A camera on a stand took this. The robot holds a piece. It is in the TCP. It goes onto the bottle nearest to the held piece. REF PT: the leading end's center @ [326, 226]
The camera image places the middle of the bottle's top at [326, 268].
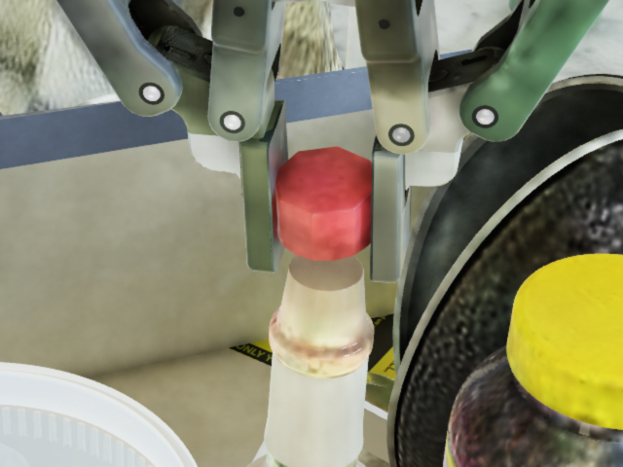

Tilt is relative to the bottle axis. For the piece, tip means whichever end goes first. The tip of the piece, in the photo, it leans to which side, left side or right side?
right

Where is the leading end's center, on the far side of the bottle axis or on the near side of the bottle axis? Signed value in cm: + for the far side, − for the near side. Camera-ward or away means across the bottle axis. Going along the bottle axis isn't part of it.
-0.2

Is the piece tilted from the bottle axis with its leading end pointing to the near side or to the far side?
far side

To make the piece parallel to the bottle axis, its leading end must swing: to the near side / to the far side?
near side
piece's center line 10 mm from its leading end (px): [325, 193]
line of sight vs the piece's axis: 49°
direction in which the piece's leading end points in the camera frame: [0.03, 0.75, 0.66]
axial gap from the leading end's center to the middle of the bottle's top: 1.4 cm
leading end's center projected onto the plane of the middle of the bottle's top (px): [323, 274]
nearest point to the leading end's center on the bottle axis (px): [329, 220]
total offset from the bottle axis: 0.2 cm
